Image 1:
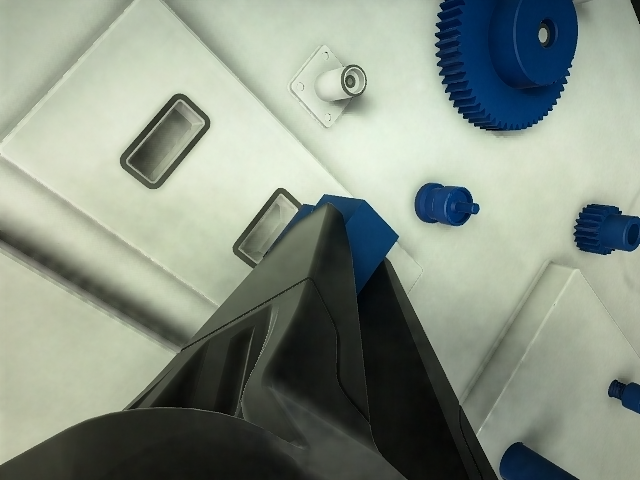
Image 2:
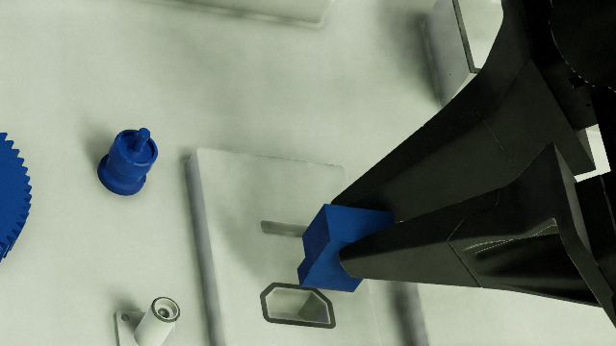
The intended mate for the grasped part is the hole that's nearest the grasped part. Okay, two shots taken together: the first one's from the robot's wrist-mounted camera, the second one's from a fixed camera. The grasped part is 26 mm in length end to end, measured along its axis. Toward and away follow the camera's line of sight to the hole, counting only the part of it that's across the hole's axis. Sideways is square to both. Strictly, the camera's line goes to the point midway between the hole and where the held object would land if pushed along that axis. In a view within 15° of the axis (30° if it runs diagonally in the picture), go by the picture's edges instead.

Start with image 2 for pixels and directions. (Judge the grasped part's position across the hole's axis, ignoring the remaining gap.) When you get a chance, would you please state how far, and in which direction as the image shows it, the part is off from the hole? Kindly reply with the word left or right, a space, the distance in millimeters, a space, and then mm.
right 2 mm

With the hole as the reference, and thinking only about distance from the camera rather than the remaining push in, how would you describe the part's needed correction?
Further from the camera

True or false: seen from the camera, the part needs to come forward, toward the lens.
False
